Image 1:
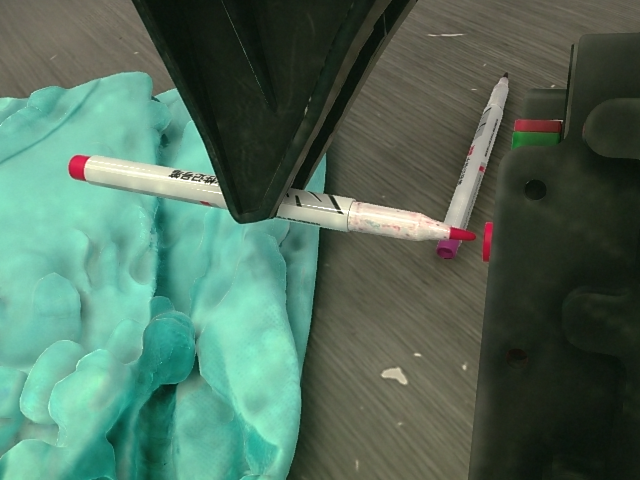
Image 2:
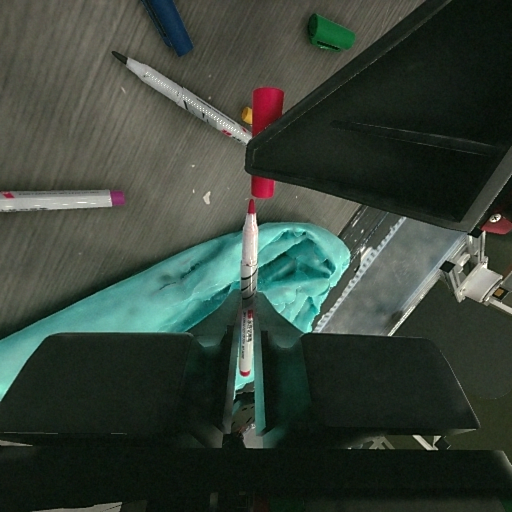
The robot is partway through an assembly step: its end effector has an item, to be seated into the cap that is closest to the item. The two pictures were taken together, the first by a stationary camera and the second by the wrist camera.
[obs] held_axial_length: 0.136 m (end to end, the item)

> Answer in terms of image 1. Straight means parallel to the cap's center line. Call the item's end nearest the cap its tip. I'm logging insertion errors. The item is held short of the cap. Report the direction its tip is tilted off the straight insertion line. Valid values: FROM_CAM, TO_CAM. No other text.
FROM_CAM

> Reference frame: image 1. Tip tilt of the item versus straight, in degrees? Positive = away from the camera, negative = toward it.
+2°

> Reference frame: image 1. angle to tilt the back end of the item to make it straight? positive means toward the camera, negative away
-2°

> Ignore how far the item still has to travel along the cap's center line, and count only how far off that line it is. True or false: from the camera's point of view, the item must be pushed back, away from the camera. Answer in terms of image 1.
False

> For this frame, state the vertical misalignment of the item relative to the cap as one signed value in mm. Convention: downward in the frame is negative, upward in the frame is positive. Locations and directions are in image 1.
+1.1 mm

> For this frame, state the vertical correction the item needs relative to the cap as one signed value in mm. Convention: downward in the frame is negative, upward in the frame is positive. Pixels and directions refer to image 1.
-1.1 mm

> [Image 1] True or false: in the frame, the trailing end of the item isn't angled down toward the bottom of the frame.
True
